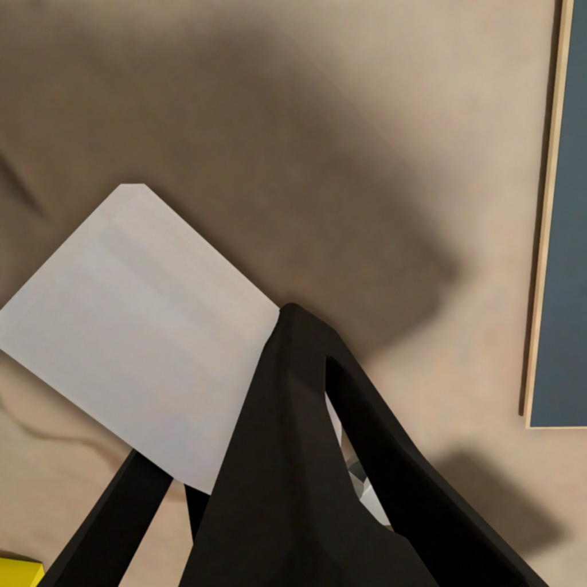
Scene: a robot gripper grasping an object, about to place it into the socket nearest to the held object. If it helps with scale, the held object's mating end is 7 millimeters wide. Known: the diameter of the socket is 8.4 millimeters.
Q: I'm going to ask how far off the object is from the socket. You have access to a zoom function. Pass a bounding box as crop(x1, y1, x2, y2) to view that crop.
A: crop(270, 410, 420, 560)
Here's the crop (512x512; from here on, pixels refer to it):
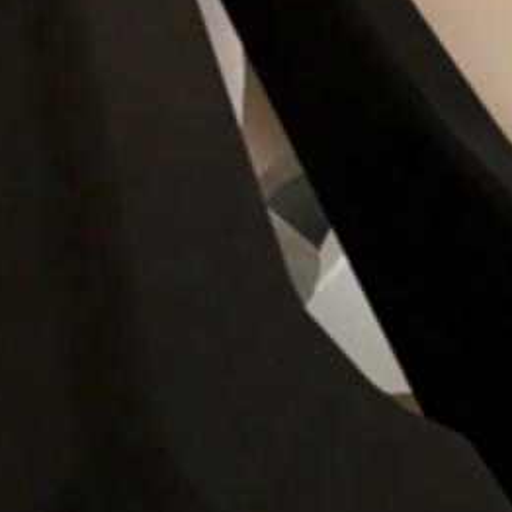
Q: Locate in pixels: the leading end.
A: (279, 288)
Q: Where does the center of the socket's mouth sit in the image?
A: (291, 223)
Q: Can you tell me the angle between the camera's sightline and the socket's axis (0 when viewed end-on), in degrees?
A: 57°
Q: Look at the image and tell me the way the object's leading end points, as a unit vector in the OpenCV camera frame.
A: [0.69, 0.65, 0.30]
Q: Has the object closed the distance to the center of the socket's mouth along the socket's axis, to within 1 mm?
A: yes
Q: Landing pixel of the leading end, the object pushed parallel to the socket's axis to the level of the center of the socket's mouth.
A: (285, 293)
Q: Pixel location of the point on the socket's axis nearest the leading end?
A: (286, 218)
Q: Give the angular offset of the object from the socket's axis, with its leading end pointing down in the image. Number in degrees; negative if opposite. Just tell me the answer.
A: 0
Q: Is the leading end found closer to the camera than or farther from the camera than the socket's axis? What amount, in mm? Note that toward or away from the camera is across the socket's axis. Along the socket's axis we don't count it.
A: closer, 4.5 mm
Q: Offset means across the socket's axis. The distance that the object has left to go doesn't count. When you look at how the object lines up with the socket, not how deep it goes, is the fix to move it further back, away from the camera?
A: Yes
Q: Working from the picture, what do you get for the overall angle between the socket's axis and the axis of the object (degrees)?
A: 0°
